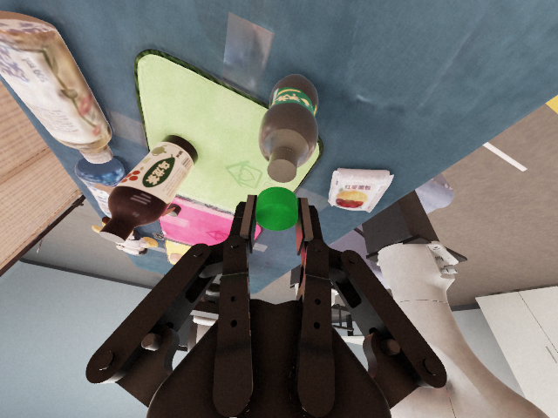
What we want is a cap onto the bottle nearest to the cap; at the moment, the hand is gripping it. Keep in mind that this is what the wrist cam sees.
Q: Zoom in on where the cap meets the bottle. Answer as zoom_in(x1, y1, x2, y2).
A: zoom_in(230, 120, 340, 230)
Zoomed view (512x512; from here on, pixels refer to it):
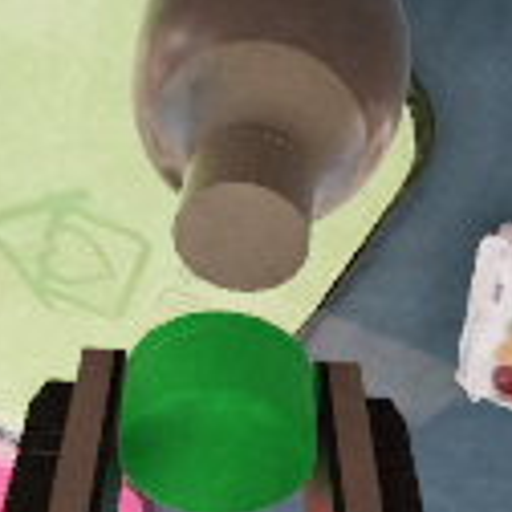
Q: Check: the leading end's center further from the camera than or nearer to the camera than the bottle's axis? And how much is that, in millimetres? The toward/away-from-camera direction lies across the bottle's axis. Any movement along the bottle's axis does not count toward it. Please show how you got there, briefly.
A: Leading end at [219, 379], bottle at [240, 241]
Gap along the axis ≈ 32.2 mm
Pushed straight on, it lands at [241, 249]
Its miss has a component of 7.4 px further from the camera
Scale that way ≈ 4.19 px/mm
Offset = 7.4 / 4.19 = 1.8 mm
Final answer: Further, 1.8 mm
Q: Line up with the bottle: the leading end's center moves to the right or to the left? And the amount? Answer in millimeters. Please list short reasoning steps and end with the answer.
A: Leading end at [219, 379], bottle at [240, 241]
Gap along the axis ≈ 32.2 mm
Pushed straight on, it lands at [241, 249]
Its miss has a component of 2.4 px to the right
Scale that way ≈ 5.41 px/mm
Offset = 2.4 / 5.41 = 0.4 mm
Final answer: Left, 0.4 mm
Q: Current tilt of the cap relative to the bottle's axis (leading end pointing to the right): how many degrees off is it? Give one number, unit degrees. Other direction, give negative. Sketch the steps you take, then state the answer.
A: Leading end at [219, 379]
10 mm back along its center line: [218, 425]
If it were straight, that would be at [211, 427]
The difference has a component of 6.5 px to the right
At about 6.47 px/mm, that's 6.5 / 6.47 = 1.0 mm
Its back end leans asin(1.0 / 10) = 6° that way, so its leading end points to the left
Final answer: -6
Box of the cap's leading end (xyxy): [125, 307, 313, 439]
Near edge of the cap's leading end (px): [231, 307]
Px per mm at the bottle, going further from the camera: 4.2
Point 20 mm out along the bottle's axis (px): [227, 318]
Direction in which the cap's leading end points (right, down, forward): [0.01, -0.74, 0.67]
